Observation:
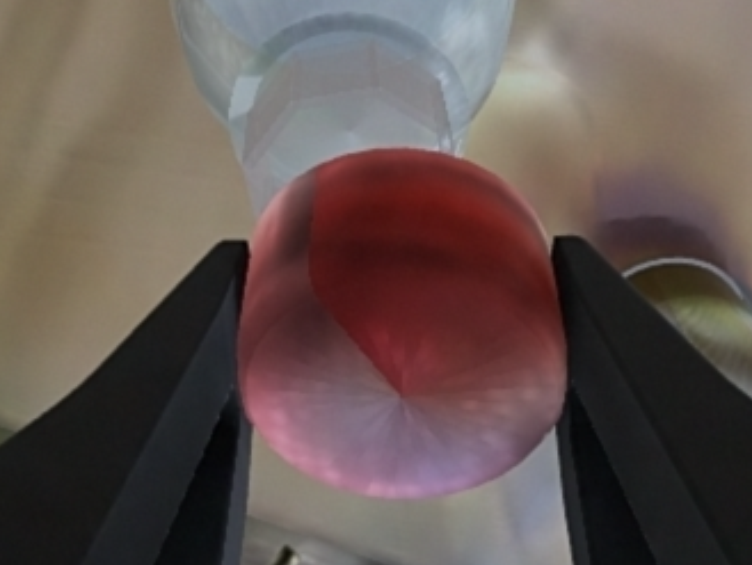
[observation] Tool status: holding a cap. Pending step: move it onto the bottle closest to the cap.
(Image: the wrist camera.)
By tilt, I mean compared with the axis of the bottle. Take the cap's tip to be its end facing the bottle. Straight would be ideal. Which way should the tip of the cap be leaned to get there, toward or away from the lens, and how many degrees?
Away from the lens, 6°
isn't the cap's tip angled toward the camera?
yes
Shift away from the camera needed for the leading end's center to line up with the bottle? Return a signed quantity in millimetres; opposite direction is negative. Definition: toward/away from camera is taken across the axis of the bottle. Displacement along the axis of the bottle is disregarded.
-0.5
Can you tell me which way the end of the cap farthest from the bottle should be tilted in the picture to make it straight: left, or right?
Right
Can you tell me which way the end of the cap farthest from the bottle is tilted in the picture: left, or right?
Left
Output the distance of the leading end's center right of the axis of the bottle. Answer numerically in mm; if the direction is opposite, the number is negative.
+4.5
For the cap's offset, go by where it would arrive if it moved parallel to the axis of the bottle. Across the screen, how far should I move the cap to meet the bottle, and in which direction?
4.5 mm to the left
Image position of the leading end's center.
[400, 269]
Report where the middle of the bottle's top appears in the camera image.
[352, 184]
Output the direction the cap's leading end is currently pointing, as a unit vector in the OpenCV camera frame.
[0.03, -0.51, 0.86]
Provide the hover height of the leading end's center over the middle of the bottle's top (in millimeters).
16.8
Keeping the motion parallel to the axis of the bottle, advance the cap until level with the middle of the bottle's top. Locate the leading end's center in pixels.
[390, 185]
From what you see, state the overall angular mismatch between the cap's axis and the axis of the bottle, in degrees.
7
